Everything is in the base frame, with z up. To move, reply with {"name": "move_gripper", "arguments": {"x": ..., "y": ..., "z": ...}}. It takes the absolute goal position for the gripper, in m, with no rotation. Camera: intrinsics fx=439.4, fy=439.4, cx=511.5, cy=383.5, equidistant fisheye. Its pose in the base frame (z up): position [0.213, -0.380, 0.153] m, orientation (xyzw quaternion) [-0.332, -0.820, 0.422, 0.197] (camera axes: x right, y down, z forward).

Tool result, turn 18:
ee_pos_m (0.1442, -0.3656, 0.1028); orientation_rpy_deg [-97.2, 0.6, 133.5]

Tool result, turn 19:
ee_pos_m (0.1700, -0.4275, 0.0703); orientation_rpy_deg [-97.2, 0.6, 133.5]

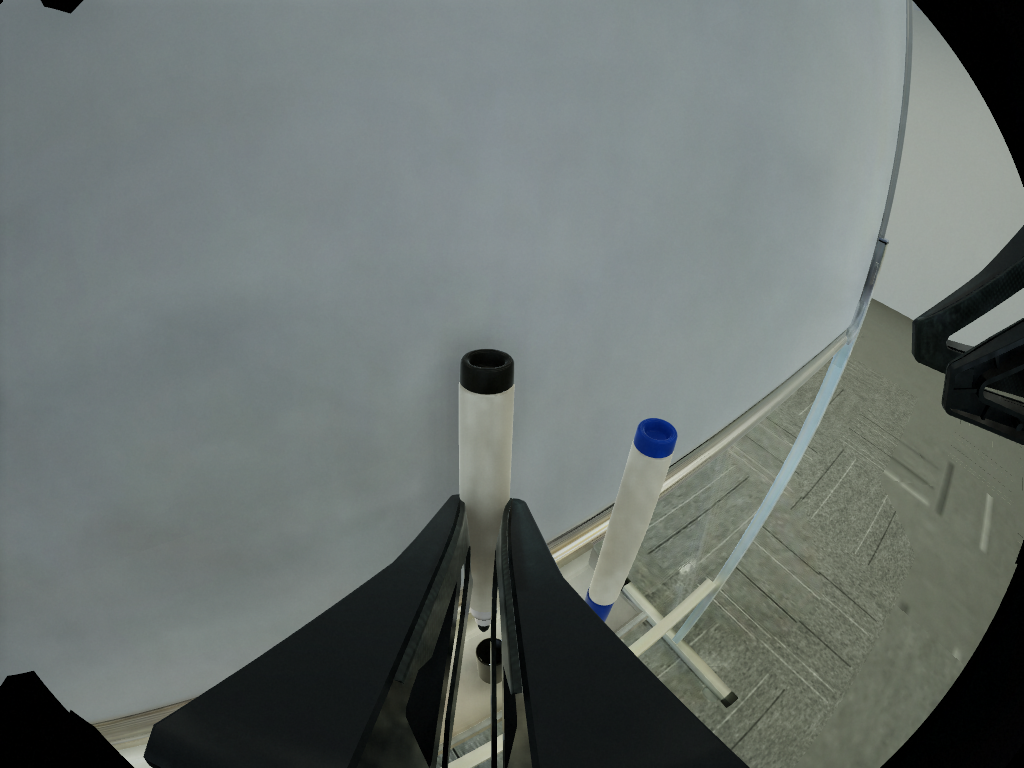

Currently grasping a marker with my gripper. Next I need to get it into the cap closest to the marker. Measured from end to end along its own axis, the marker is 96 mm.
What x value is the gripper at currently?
0.1700 m

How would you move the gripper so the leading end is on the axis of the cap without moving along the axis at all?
{"name": "move_gripper", "arguments": {"x": 0.1726, "y": -0.4208, "z": 0.0703}}

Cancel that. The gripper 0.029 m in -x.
{"name": "move_gripper", "arguments": {"x": 0.1410, "y": -0.4275, "z": 0.0703}}
